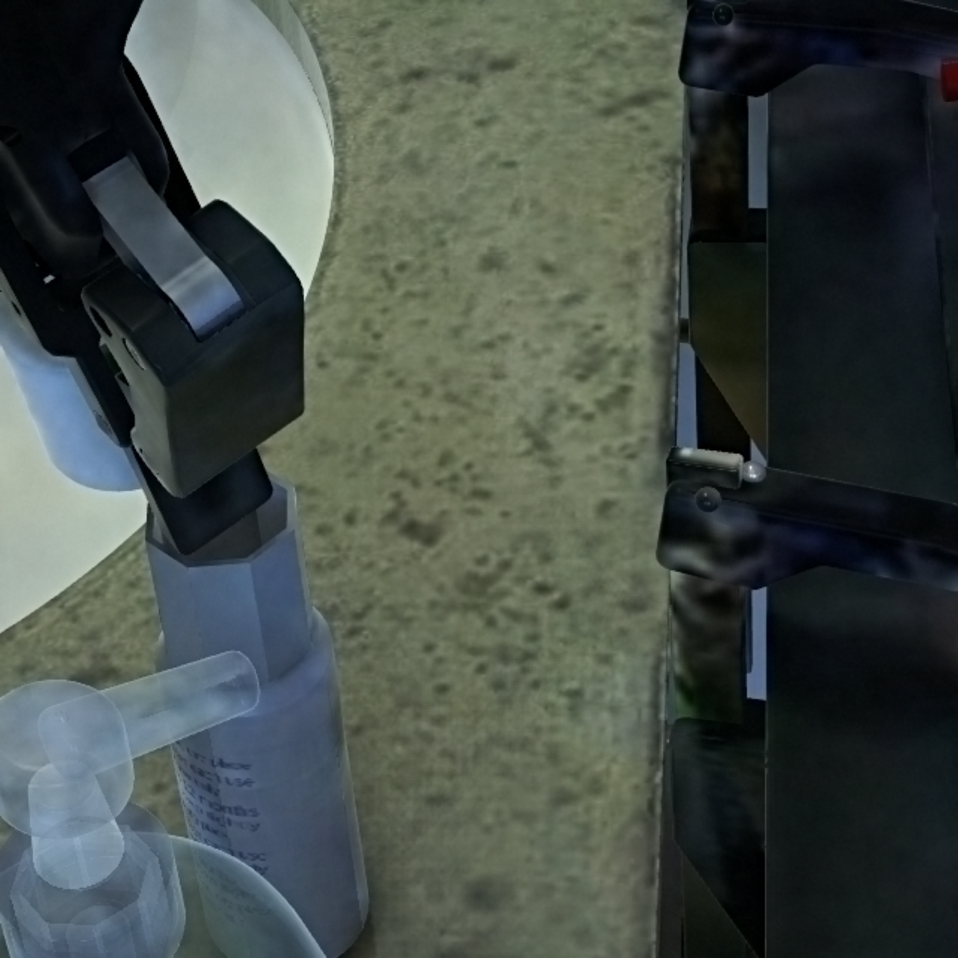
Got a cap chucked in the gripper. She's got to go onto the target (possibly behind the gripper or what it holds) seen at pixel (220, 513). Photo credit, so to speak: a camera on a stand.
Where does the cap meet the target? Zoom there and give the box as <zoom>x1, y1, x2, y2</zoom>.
<zoom>0, 280, 430, 710</zoom>
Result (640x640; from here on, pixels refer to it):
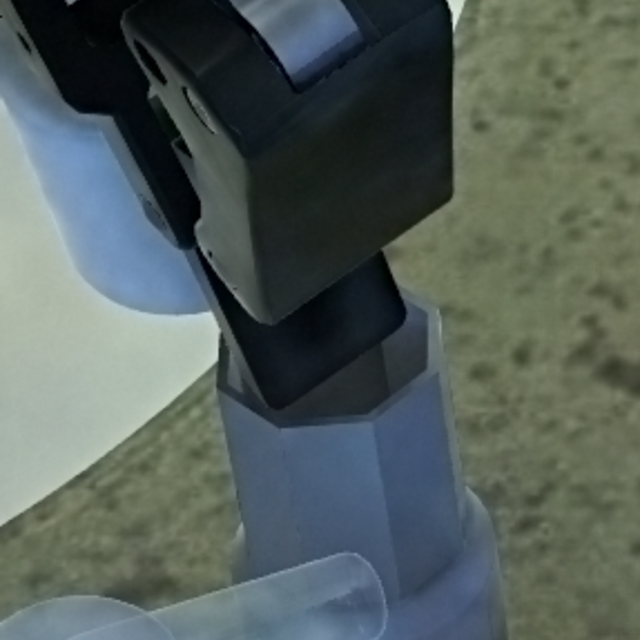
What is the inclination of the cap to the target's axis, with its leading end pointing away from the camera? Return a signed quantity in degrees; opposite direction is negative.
7
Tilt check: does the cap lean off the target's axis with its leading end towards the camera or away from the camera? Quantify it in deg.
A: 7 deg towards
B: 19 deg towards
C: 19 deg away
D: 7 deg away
D
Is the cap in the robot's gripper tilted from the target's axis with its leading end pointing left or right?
right
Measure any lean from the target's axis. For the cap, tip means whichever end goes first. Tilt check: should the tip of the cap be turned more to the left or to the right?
left
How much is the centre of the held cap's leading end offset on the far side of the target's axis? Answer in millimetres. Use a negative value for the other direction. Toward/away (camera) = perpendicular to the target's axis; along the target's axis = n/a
11.8
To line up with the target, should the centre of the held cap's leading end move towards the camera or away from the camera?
towards
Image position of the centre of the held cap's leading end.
(199, 213)
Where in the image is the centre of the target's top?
(328, 348)
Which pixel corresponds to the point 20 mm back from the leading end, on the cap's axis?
(158, 109)
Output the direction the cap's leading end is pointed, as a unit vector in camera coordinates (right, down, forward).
[0.16, 0.62, 0.77]
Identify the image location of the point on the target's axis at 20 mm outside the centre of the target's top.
(308, 229)
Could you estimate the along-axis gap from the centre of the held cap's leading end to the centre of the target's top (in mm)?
15.7 mm
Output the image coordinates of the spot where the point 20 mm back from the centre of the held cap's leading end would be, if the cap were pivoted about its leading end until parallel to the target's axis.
(176, 90)
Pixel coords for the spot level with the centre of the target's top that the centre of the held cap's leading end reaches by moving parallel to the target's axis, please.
(217, 304)
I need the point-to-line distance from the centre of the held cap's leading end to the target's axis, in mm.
17.4 mm
